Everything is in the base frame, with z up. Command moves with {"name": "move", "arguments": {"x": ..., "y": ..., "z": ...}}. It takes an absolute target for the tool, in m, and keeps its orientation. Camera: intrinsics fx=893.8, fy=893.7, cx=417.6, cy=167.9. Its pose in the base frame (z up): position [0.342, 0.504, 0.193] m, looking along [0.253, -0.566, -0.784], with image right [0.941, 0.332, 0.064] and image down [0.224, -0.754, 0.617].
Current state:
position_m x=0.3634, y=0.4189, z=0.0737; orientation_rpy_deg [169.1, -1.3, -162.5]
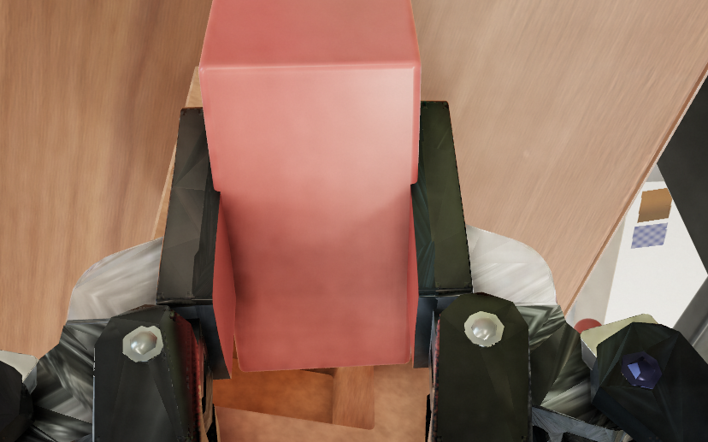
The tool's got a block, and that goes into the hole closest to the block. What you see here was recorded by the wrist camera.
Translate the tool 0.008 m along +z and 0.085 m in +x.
{"name": "move", "arguments": {"x": 0.4484, "y": 0.4189, "z": 0.0817}}
